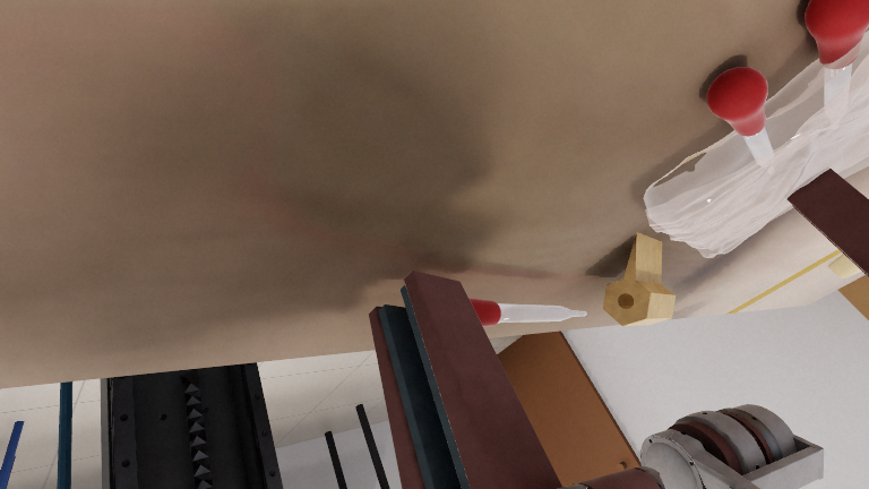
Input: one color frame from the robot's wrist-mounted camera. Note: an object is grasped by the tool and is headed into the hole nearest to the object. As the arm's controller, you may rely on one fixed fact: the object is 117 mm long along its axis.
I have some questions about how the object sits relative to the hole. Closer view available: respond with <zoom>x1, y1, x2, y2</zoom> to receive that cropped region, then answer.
<zoom>530, 250, 660, 380</zoom>
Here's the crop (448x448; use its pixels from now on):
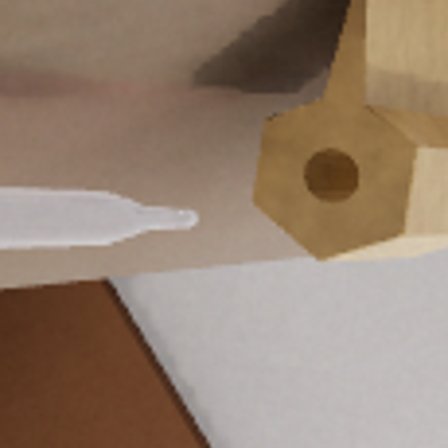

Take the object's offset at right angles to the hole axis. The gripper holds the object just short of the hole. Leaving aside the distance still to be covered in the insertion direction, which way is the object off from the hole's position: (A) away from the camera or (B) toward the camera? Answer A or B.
A

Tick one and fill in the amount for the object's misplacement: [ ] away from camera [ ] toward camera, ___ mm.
Away from camera, 16.5 mm

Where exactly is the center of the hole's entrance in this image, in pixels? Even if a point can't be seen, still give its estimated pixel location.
(331, 175)

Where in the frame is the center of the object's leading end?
(189, 218)

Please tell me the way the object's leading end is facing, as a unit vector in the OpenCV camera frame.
[0.68, 0.12, 0.72]

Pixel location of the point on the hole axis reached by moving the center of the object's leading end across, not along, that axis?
(304, 174)

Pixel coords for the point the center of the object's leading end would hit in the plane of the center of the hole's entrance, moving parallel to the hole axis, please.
(218, 218)

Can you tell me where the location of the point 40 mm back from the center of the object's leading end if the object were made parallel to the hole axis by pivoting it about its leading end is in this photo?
(50, 218)
